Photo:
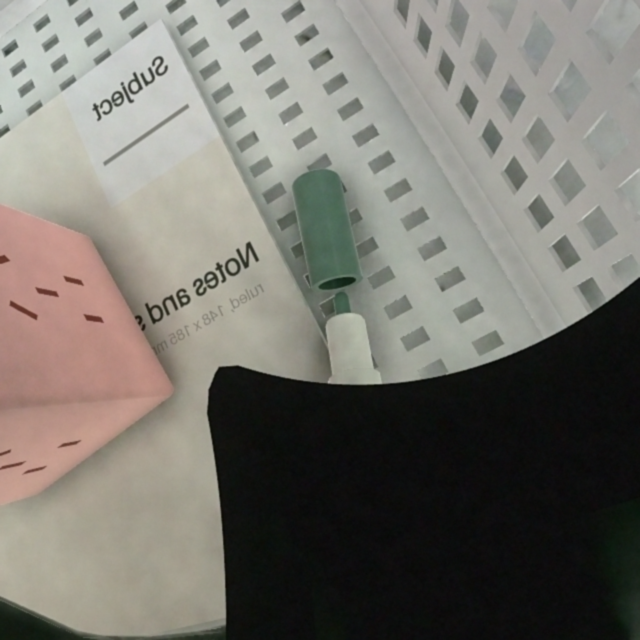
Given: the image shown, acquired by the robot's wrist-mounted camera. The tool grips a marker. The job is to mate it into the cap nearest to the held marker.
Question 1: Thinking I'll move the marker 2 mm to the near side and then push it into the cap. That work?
No. That move goes the wrong way. Swing the marker's rear end 2 degrees right and 16 degrees to the far side, pivoting on its leading end. Move the marker 2 mm to the far side. Then slide it straight in.
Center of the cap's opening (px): (337, 283)
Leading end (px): (340, 293)
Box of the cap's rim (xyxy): [318, 276, 356, 289]
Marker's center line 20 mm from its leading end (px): (352, 365)
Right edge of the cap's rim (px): (356, 279)
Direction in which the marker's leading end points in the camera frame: [-0.12, -0.88, 0.46]
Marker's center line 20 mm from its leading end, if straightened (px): (356, 370)
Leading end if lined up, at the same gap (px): (339, 295)
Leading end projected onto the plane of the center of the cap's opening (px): (337, 280)
